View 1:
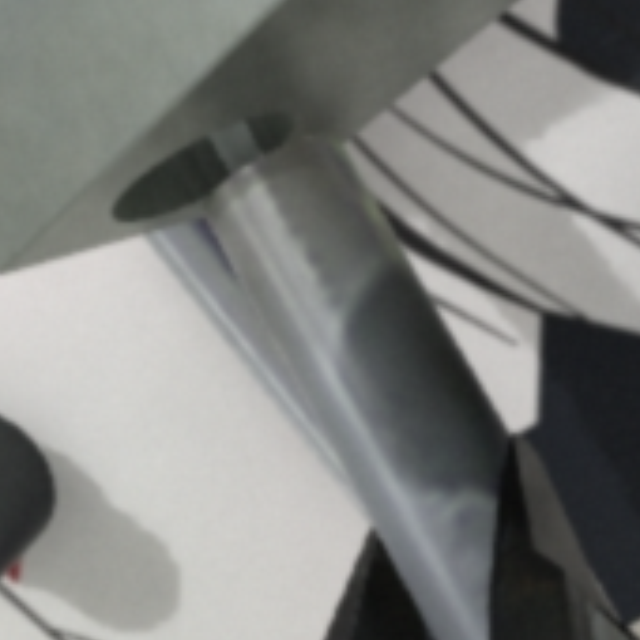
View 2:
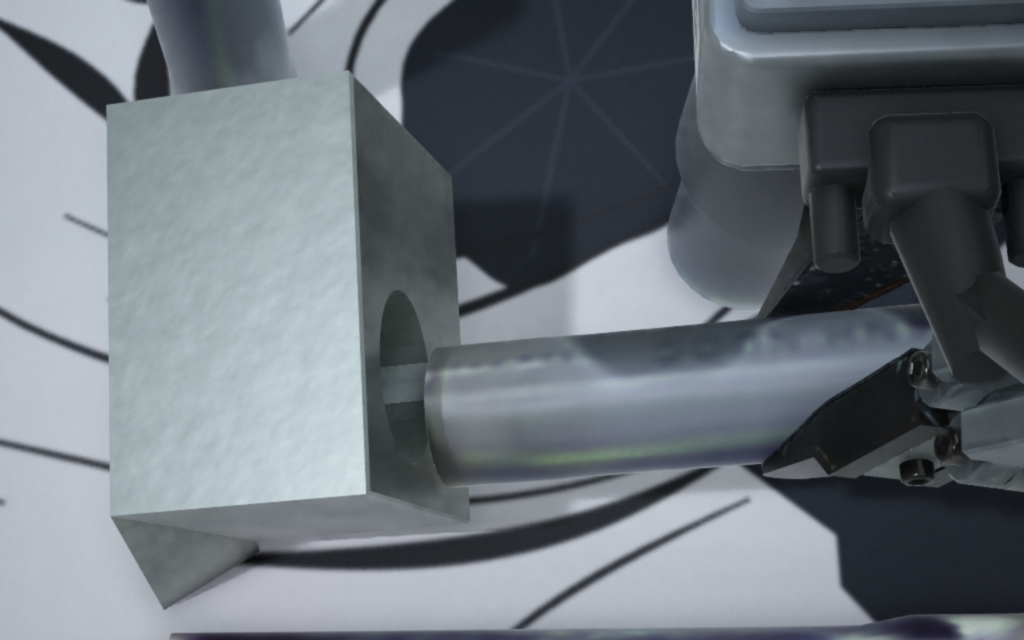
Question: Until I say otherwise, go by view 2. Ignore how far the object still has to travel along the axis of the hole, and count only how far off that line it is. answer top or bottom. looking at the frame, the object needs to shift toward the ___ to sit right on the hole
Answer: top
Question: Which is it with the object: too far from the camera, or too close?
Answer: Too far from the camera, 17 mm.
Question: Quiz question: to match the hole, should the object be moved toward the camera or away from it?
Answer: Toward it
